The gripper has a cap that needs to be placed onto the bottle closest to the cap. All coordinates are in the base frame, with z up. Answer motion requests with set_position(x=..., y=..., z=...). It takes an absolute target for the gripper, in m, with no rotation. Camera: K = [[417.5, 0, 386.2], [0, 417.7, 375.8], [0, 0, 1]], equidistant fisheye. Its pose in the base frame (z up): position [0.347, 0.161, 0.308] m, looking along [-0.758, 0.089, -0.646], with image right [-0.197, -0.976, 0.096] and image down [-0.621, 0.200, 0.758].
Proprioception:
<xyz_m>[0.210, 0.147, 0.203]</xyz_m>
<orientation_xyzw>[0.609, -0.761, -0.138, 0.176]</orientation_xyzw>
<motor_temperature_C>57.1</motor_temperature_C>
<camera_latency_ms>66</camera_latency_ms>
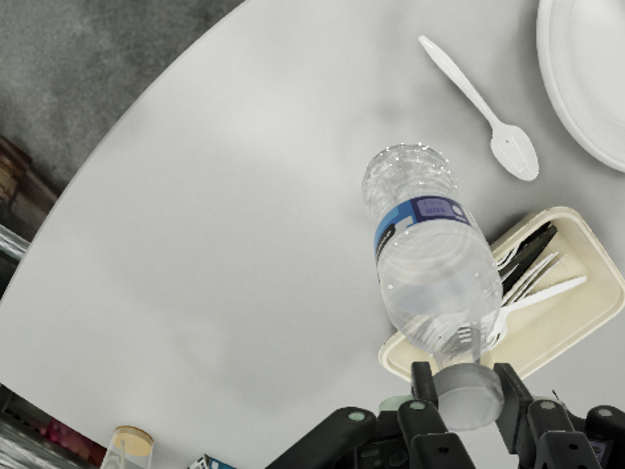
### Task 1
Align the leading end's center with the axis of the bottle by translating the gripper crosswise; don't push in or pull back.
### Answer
set_position(x=0.207, y=0.143, z=0.203)
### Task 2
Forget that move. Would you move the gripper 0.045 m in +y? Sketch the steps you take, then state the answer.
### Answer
Now at [0.210, 0.147, 0.203]
Move by [0.000, 0.045, 0.000]
x: 0.210 + 0.000 = 0.210
y: 0.147 + 0.045 = 0.192
z: 0.203 + 0.000 = 0.203
Answer: set_position(x=0.210, y=0.192, z=0.203)
